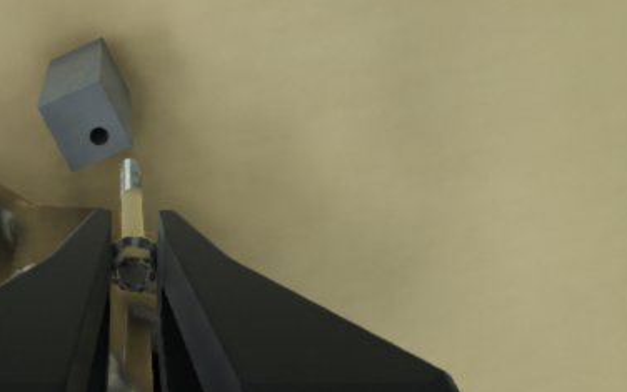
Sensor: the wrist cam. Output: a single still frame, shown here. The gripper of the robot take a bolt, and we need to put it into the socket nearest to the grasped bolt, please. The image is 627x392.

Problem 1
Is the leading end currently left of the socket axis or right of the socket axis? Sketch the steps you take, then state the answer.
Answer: Leading end at (130, 166), socket at (99, 136)
Gap along the axis ≈ 27.1 mm
Pushed straight in, it lands at (129, 127)
Its miss has a component of 29.7 px right
Scale that way ≈ 3.5 px/mm
Offset = 29.7 / 3.5 = 8.5 mm
Answer: Right
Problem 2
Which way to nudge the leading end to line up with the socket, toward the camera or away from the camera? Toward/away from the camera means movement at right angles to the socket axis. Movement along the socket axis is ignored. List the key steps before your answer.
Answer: Leading end at (130, 166), socket at (99, 136)
Gap along the axis ≈ 27.1 mm
Pushed straight in, it lands at (129, 127)
Its miss has a component of 8.7 px toward the camera
Scale that way ≈ 3.27 px/mm
Offset = 8.7 / 3.27 = 2.7 mm
Answer: Away
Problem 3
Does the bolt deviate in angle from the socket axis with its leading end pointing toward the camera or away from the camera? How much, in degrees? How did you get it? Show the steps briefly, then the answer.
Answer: If it were straight, the bolt would be seen about 24° from end-on
It's seen about 17° from end-on
Its tail end leans 24 - 17 = 7° toward the camera, so its leading end points away from the camera
Answer: 7° away
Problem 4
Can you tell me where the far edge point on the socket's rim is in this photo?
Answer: (99, 145)
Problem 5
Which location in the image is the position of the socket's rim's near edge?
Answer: (99, 127)
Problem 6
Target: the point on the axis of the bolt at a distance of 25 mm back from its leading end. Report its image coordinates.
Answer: (131, 199)
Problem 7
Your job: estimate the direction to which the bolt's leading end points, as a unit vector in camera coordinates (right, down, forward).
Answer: [-0.01, -0.21, 0.98]
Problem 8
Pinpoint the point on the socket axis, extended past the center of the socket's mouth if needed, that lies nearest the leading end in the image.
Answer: (96, 175)
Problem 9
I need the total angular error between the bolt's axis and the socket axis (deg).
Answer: 7
